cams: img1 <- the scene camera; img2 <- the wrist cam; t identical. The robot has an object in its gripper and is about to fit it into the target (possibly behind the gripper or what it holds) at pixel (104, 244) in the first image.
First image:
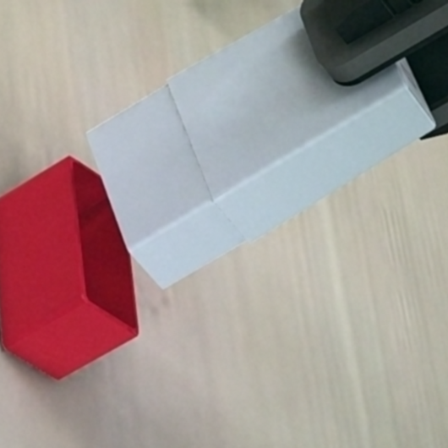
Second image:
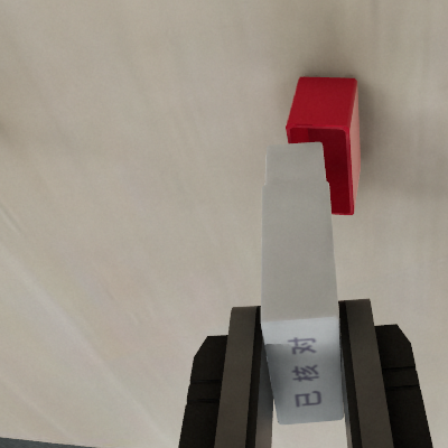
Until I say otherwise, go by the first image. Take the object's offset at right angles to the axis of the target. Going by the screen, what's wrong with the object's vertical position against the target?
It's high

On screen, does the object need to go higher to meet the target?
No

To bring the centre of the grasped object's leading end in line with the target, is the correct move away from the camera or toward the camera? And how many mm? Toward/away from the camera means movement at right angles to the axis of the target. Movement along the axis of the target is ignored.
away, 3.6 mm

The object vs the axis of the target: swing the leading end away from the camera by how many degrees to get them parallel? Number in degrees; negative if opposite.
+17

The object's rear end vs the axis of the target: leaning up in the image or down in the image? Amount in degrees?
0°

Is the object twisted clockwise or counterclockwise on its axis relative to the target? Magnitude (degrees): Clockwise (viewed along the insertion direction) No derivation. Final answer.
clockwise, 1°
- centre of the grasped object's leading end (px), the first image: (123, 210)
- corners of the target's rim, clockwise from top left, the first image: (71, 158), (121, 191), (137, 331), (85, 299)
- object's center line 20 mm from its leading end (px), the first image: (210, 159)
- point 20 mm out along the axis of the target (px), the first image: (181, 199)
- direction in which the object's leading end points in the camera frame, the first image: [-0.84, 0.49, 0.23]
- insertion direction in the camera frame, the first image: [-0.75, 0.43, 0.50]
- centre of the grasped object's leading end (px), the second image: (299, 196)
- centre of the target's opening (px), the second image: (322, 173)
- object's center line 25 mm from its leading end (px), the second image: (301, 254)
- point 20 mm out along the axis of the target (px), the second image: (311, 226)
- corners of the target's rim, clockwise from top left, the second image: (288, 126), (345, 129), (351, 214), (302, 211)
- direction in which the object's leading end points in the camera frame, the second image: [-0.07, -0.62, 0.78]
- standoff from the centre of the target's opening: 9.6 mm
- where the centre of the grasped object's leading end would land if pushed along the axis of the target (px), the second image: (304, 171)
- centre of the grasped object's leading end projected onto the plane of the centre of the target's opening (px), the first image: (86, 232)
